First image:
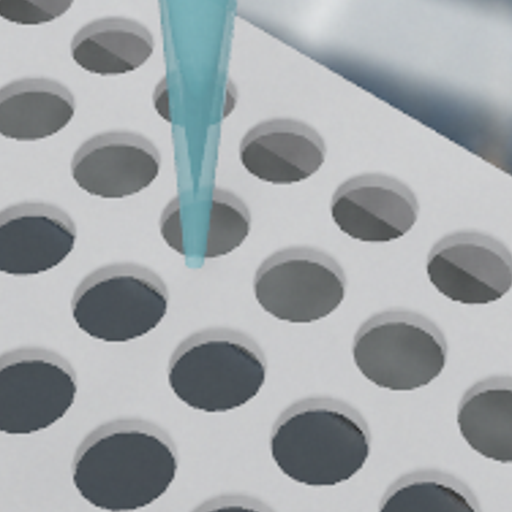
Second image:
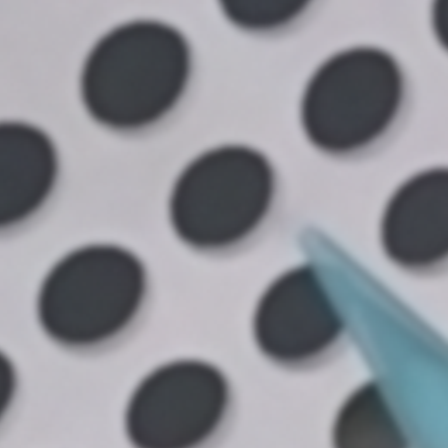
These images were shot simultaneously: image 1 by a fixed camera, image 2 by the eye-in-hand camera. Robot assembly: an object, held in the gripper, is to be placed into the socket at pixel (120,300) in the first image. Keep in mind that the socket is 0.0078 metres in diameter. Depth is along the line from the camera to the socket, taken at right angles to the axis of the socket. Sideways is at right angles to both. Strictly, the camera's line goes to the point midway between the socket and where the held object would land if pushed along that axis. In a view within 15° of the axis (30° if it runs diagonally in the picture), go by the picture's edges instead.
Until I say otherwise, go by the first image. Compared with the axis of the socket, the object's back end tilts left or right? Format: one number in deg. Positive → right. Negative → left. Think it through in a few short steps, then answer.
Leading end at (194, 262)
20 mm back along its center line: (197, 85)
If it were straight, that would be at (196, 98)
The difference has a component of 2.0 px right
At about 13.15 px/mm, that's 2.0 / 13.15 = 0.2 mm
Its back end leans asin(0.2 / 20) = 1° that way, so its leading end points left
Final answer: +1
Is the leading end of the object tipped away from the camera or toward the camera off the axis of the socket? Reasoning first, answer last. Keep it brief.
Leading end at (194, 262)
20 mm back along its center line: (197, 85)
If it were straight, that would be at (196, 98)
The difference has a component of 13.0 px away from the camera
At about 9.5 px/mm, that's 13.0 / 9.5 = 1.4 mm
Its back end leans asin(1.4 / 20) = 4° that way, so its leading end points toward the camera
Final answer: Toward
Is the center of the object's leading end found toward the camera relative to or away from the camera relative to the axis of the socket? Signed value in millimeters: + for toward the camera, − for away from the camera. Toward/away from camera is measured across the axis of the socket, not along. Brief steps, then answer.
The first image: leading end at (194, 262), socket at (120, 300)
The second image: leading end at (308, 236), socket at (309, 318)
Let g be the gap along the axis, d the offset away from the first image's camera, and s the offset to the right in the first image
s ≈ 6.1 mm
In the first image it looks 2.5 mm out along the axis: 0.6 g + 0.8 d - 0.03 s = 2.5
In the second image it looks -4.0 mm out along the axis: 0.51 g - 0.68 d - 0.52 s = -4.0
Solving: g = 1.4 mm, d = 2.3 mm
Final answer: -2.3
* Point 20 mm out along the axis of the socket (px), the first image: (114, 137)
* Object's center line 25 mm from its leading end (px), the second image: (432, 386)
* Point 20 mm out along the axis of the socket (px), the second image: (423, 445)
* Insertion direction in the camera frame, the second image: [-0.34, -0.39, 0.86]
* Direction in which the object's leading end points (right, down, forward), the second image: [-0.28, -0.38, 0.88]
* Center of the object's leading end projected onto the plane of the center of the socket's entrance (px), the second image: (300, 228)
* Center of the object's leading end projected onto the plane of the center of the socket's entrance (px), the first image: (194, 273)
